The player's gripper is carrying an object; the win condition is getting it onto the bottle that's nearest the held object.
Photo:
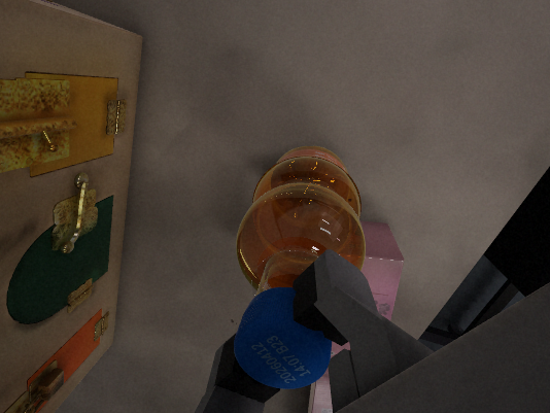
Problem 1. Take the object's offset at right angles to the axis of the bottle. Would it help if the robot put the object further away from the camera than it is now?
No
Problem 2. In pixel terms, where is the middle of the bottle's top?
(293, 294)
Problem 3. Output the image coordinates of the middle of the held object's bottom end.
(288, 321)
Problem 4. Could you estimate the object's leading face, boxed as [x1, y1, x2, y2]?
[246, 285, 332, 353]
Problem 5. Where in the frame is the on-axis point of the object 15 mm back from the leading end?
(279, 361)
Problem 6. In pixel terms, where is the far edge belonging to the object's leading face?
(284, 352)
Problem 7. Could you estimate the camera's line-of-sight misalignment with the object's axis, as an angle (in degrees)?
45°
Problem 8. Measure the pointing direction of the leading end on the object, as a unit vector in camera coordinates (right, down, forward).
[0.11, -0.39, 0.91]
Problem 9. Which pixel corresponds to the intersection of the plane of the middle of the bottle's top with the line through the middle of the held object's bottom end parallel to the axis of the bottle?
(292, 298)
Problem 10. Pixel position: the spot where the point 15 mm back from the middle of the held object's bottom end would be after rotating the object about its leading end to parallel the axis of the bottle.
(282, 361)
